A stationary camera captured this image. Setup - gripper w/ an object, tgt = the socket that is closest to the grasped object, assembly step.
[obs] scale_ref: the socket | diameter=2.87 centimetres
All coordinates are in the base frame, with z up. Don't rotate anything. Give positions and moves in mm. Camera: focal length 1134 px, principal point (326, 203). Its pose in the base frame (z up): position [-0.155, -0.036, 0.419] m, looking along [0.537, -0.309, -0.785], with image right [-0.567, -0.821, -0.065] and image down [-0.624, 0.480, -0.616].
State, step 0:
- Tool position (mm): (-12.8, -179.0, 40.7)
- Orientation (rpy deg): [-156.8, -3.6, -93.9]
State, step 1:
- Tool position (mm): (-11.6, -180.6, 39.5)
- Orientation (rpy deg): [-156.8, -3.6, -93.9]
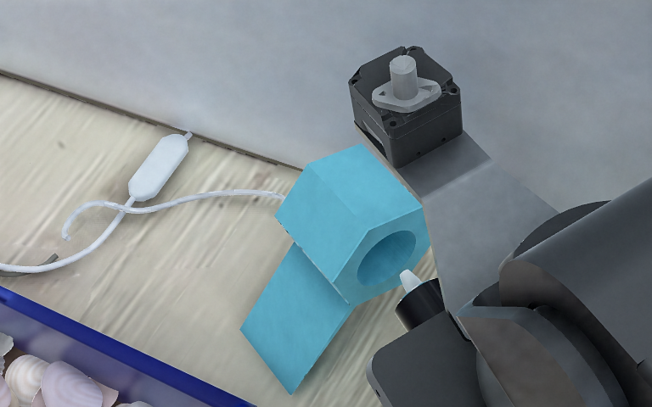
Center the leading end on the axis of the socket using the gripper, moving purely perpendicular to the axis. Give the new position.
(-11.6, -178.4, 41.8)
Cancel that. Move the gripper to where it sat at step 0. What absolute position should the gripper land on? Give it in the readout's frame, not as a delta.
(-12.8, -179.0, 40.7)
